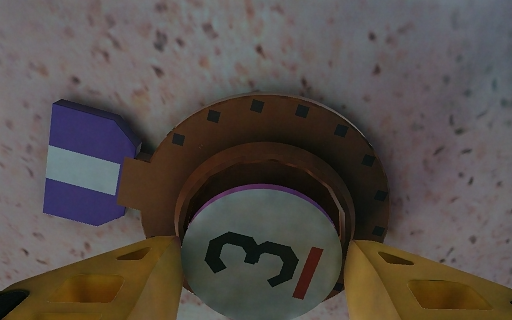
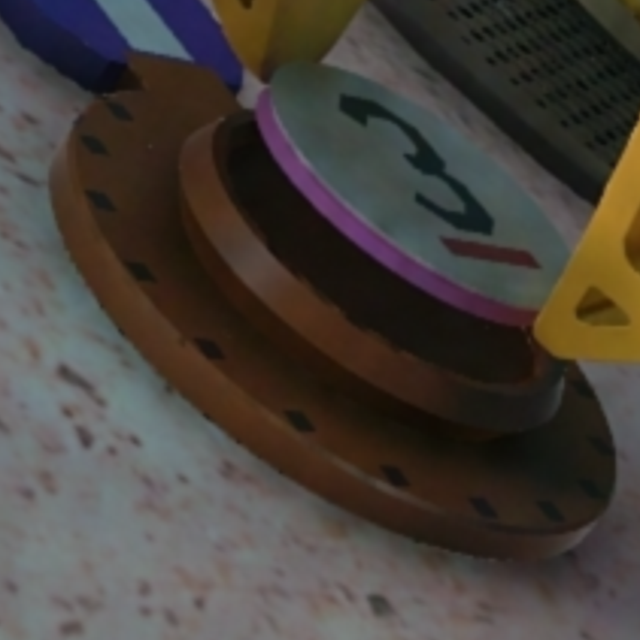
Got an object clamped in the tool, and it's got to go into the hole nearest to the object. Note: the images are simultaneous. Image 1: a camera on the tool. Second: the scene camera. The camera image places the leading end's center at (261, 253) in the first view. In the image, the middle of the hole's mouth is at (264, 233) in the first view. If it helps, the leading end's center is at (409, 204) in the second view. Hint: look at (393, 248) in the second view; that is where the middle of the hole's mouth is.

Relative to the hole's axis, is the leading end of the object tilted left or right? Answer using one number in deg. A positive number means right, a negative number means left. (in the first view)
0.1

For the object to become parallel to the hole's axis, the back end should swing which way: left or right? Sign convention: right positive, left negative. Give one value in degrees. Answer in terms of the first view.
0.1

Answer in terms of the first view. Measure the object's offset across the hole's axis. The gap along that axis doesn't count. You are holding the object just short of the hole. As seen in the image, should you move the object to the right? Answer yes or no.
Yes

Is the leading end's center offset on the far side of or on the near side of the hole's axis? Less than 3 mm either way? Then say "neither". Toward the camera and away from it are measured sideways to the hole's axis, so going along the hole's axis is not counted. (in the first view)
neither

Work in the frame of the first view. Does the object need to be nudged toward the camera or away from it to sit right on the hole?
Toward it
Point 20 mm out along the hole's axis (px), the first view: (264, 284)
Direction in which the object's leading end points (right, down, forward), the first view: [0.02, -0.37, 0.93]
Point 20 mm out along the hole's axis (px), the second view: (497, 109)
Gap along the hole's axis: 6.0 mm
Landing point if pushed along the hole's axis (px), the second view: (378, 245)
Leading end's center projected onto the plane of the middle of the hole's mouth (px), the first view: (261, 240)
